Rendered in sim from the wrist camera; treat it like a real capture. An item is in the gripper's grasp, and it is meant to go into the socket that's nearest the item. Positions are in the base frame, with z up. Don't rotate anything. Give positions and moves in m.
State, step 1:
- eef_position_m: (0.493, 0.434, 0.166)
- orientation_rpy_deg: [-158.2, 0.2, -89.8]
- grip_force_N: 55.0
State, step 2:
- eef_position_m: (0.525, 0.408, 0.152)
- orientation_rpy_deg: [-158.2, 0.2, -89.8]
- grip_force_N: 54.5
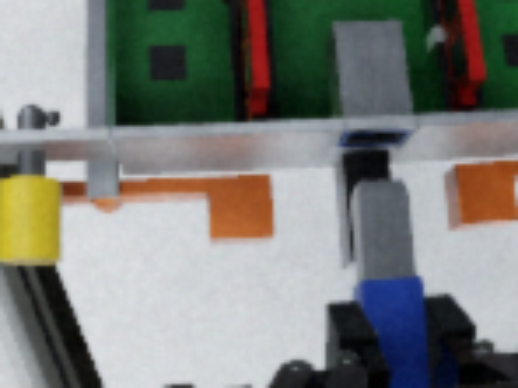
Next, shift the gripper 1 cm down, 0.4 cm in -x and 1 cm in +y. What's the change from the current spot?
(-0.004, 0.010, -0.010)
